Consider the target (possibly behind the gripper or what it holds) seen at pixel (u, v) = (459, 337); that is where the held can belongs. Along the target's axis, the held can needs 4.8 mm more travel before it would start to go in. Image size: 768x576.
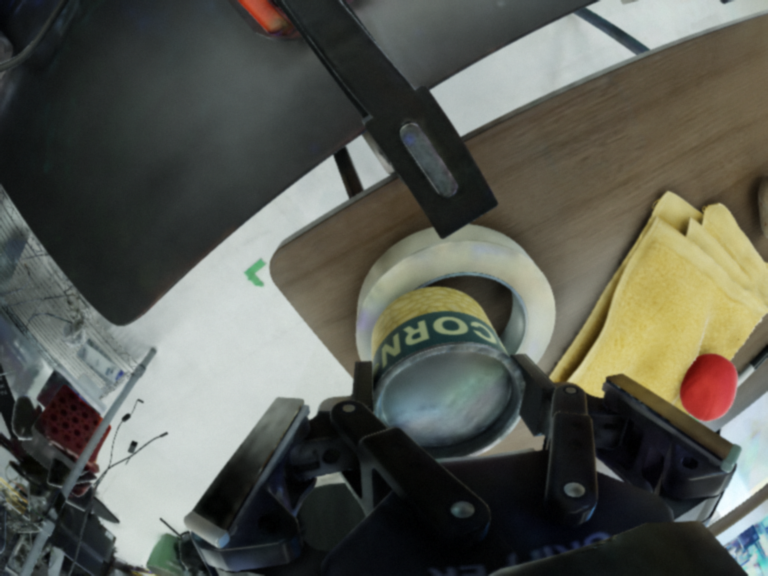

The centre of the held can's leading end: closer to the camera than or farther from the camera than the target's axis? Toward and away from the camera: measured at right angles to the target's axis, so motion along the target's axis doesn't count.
closer
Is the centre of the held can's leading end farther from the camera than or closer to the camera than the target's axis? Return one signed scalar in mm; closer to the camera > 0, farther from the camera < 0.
6.1
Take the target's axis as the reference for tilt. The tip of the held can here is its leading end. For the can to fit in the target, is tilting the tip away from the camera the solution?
No
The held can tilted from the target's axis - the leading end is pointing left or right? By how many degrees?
left, 2°
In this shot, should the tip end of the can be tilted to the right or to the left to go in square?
It should be tilted to the right.
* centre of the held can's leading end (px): [431, 341]
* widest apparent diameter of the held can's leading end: 119 px
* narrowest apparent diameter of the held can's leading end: 100 px
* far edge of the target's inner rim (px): [470, 385]
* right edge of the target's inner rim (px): [525, 318]
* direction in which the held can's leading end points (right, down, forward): [-0.03, -0.40, 0.92]
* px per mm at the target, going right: 1.8
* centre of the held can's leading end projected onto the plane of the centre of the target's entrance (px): [430, 336]
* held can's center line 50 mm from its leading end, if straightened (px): [445, 410]
